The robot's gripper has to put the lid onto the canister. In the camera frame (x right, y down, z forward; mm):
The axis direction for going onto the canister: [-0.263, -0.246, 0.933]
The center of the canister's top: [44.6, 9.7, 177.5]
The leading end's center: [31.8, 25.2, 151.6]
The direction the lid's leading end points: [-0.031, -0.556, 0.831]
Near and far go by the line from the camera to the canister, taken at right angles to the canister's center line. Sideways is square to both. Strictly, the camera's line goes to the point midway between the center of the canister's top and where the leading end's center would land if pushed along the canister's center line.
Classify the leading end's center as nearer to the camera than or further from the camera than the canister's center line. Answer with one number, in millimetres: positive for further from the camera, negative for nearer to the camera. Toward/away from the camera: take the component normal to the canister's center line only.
-10.8
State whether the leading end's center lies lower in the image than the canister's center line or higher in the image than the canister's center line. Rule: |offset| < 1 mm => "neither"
lower
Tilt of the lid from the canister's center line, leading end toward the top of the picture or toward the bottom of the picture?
up
